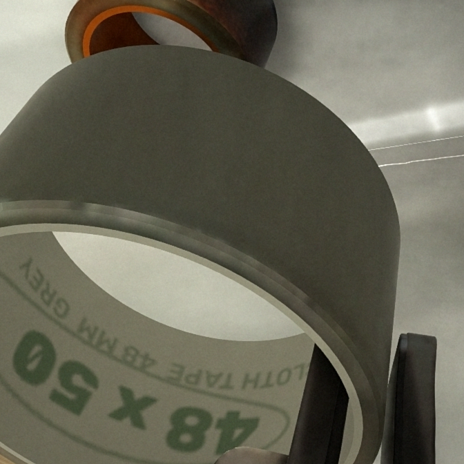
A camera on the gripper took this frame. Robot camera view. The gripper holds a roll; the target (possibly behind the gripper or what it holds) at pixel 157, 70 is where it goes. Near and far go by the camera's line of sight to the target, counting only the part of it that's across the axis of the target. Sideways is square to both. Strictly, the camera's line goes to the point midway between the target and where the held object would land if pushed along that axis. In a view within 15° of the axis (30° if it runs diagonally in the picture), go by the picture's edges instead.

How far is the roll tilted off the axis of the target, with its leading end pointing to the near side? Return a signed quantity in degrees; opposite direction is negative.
-14
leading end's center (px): [204, 225]
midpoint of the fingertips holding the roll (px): [374, 353]
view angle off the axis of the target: 49°
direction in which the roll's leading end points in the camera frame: [0.16, -0.68, 0.72]
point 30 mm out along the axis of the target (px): [111, 162]
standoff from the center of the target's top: 36.7 mm
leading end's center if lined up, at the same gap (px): [100, 185]
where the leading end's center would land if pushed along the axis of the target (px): [249, 108]
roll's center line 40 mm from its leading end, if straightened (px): [142, 388]
